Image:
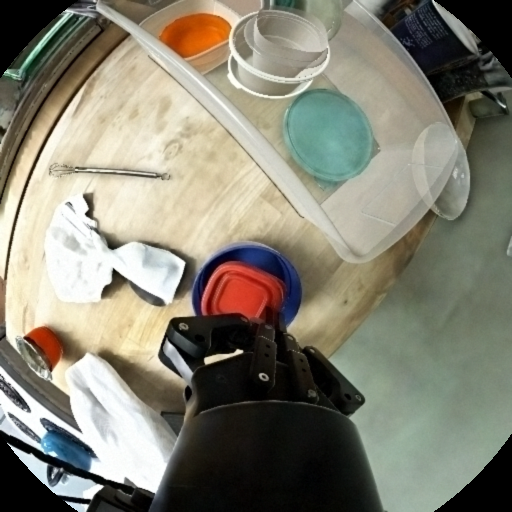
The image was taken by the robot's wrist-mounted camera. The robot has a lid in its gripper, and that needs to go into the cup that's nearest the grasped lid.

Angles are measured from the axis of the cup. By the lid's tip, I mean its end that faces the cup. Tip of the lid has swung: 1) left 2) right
2

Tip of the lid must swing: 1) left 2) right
1

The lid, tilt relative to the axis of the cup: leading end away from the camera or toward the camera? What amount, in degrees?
away, 6.1°

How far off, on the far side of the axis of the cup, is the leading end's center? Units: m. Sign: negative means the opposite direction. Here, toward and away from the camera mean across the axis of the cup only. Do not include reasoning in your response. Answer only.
-0.006

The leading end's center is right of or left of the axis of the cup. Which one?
left

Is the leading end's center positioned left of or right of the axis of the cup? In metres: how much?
left, 0.004 m

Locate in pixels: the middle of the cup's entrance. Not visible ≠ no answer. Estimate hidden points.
(248, 300)

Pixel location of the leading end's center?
(243, 299)

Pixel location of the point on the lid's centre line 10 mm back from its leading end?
(242, 304)

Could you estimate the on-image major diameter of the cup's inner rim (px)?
107 px

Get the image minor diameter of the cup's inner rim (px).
95 px

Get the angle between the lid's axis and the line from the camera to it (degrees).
23.2°

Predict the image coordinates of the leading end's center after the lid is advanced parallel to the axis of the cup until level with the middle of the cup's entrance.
(243, 296)

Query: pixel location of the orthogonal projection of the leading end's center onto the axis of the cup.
(248, 304)
